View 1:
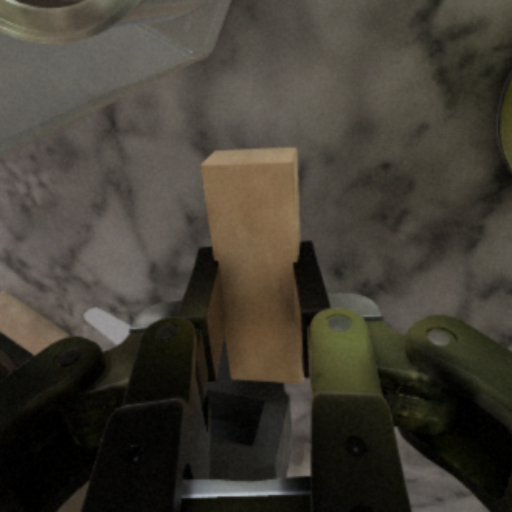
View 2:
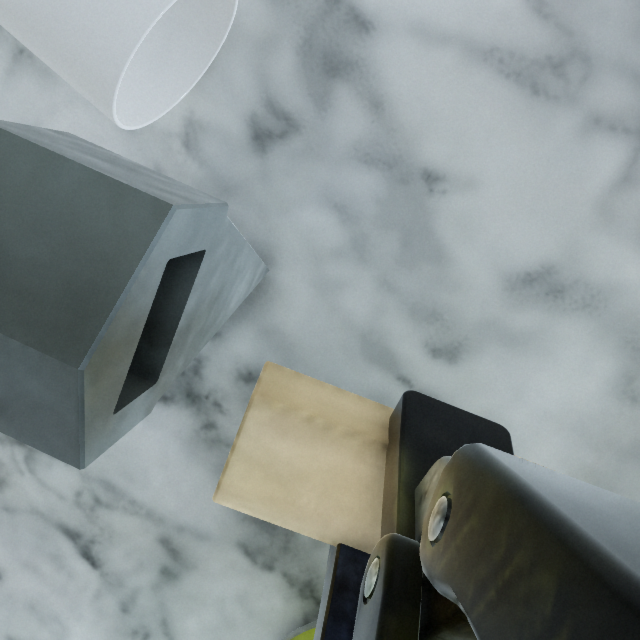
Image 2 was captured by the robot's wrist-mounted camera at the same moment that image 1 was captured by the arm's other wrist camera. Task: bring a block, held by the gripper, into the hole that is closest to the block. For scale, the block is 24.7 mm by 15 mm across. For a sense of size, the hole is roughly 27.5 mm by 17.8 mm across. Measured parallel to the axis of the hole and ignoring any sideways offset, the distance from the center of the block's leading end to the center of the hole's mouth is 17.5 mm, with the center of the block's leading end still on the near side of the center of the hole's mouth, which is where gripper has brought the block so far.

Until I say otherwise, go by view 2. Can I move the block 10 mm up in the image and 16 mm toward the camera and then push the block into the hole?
Not yet. Tilt the block's tail end 4° down in the image and 5° toward the camera, pivoting on its leading end. Turn it 7° clockwise, as seen from its tail end. Then make that move, and push it straight in.
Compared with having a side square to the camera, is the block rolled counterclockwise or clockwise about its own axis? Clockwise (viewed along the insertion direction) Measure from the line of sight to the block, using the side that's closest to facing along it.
counterclockwise
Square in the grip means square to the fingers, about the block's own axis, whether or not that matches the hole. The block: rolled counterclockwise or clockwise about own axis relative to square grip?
clockwise
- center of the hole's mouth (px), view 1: (223, 415)
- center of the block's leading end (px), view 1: (269, 366)
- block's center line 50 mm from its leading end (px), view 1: (257, 239)
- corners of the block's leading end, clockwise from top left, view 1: (239, 349), (305, 353), (303, 385), (230, 380)
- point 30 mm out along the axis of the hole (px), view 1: (211, 358)
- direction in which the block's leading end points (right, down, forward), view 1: [0.08, 0.91, 0.41]
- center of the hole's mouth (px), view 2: (161, 328)
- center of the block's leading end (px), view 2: (238, 428)
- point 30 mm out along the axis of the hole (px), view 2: (323, 402)
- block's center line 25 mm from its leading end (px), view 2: (360, 474)
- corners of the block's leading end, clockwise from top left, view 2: (266, 358), (228, 458), (210, 502), (251, 393)
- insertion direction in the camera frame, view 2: [-0.91, -0.41, 0.05]
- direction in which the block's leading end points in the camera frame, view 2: [-0.93, -0.36, -0.05]
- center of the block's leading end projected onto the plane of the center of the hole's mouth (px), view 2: (156, 390)
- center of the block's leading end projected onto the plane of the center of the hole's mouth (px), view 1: (272, 397)
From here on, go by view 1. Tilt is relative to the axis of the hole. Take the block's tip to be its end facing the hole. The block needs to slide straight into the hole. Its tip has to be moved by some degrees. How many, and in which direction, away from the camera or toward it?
6 degrees, away from the camera.
